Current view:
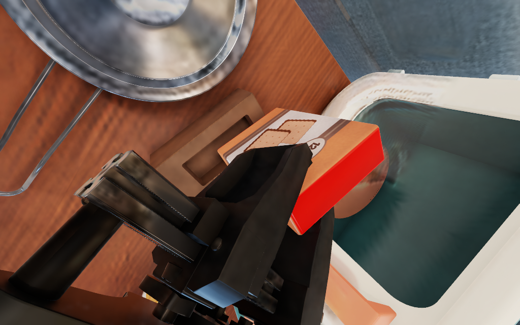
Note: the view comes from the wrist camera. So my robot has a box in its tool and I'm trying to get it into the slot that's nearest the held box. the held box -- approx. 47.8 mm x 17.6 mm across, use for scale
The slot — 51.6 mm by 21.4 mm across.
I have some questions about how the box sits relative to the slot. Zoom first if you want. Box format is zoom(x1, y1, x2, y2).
zoom(120, 10, 390, 280)
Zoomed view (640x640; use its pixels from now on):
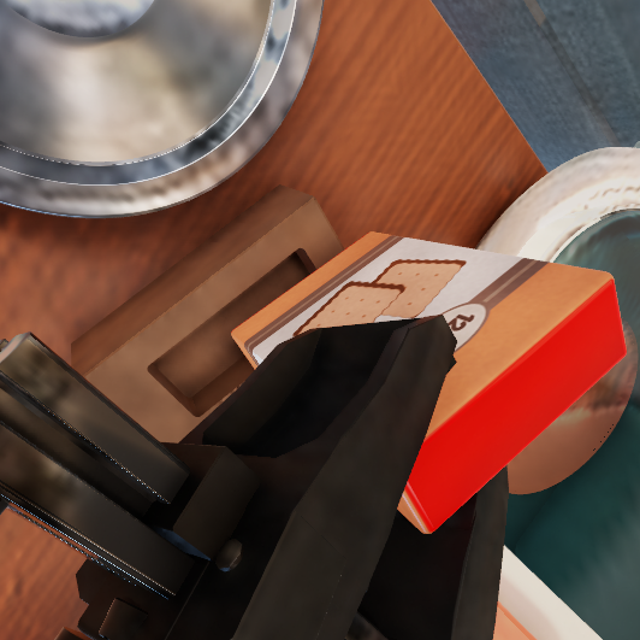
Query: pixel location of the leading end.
(316,304)
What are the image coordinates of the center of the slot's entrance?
(248,334)
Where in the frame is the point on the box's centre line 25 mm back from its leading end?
(363,327)
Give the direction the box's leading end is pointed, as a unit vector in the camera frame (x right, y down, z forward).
[-0.46, -0.30, 0.83]
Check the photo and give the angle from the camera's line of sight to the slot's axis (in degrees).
27
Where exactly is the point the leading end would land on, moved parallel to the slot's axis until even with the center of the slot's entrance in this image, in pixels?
(310,300)
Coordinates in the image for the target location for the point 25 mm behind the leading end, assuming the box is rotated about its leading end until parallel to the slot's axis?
(359,338)
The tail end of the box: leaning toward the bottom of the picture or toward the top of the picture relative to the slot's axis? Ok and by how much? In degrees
6° up
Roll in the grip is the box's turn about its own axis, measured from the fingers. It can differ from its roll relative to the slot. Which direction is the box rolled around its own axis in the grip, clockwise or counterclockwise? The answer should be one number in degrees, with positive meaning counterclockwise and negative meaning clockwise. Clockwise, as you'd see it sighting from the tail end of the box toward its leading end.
-6
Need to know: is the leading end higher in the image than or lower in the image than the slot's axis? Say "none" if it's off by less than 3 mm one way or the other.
Higher
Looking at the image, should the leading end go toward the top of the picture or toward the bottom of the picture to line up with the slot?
Down
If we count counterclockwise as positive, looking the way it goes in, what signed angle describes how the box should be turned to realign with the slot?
5°
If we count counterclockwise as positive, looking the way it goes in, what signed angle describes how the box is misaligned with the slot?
-5°
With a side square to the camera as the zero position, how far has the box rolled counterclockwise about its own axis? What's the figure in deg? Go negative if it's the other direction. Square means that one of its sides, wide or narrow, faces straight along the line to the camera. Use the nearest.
-32
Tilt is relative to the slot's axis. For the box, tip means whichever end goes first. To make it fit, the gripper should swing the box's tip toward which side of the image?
Right
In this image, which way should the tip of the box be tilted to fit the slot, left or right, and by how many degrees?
Right, 3 degrees
